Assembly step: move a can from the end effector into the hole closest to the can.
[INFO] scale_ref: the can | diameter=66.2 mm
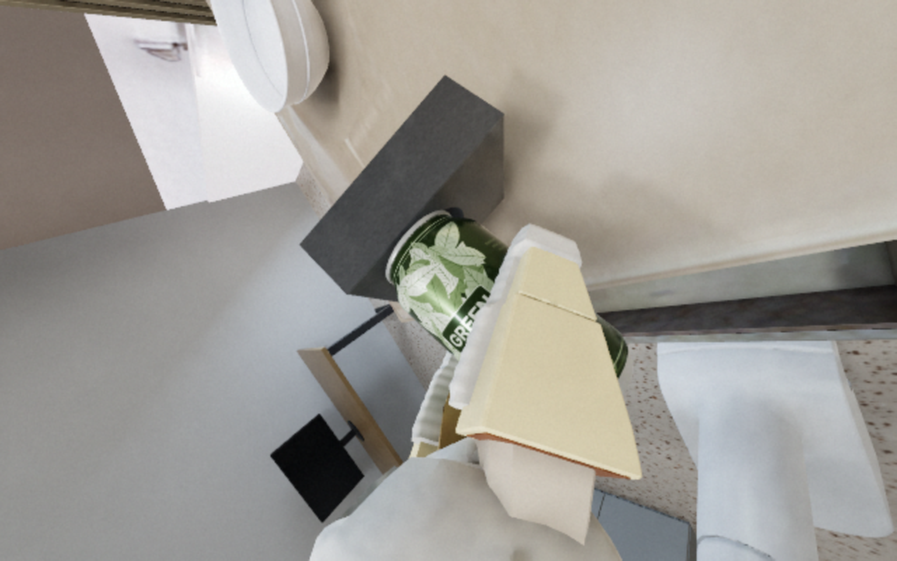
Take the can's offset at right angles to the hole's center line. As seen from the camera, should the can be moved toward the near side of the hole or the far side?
far
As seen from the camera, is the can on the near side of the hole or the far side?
near
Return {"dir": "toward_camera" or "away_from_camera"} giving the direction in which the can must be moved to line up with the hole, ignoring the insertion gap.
{"dir": "away_from_camera"}
